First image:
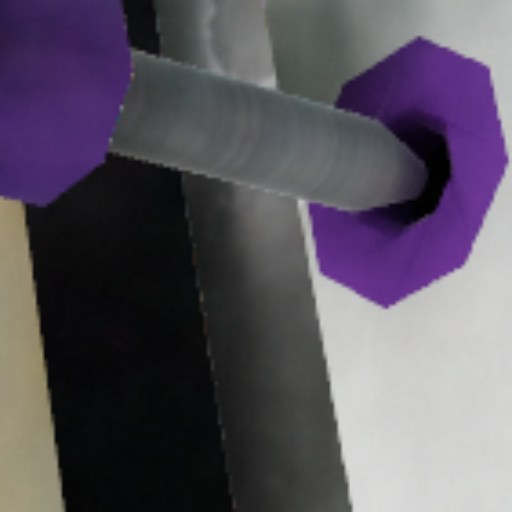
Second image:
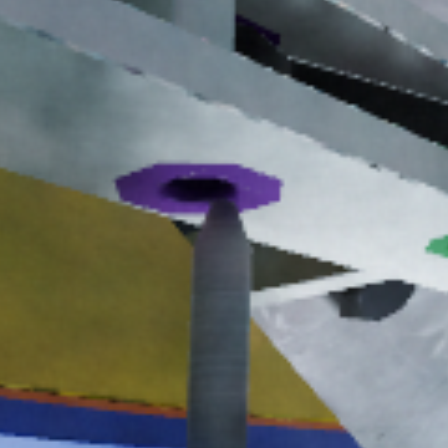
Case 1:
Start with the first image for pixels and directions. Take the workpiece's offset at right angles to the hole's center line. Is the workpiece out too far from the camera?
No

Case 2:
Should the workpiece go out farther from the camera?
Yes

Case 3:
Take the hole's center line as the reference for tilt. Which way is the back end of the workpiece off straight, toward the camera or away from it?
Away from the camera, by 2°.

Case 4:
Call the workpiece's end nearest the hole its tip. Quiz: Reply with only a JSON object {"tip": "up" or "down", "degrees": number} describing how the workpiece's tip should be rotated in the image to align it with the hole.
{"tip": "down", "degrees": 4}
